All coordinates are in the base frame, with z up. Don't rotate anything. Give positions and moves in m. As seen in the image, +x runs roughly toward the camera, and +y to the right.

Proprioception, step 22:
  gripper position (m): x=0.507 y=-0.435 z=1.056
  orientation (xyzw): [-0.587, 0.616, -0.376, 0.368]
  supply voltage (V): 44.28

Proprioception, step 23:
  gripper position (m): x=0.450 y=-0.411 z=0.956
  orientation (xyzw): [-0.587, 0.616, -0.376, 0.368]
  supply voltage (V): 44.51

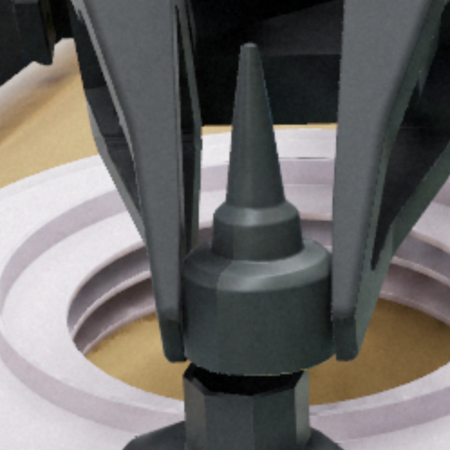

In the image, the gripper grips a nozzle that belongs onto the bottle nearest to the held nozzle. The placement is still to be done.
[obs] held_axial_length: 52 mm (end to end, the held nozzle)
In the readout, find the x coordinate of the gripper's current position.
0.450
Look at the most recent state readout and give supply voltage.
44.51 V
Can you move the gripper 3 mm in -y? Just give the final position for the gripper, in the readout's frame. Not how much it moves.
x=0.450 y=-0.414 z=0.956
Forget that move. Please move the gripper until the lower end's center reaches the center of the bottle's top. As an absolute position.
x=0.448 y=-0.414 z=0.951
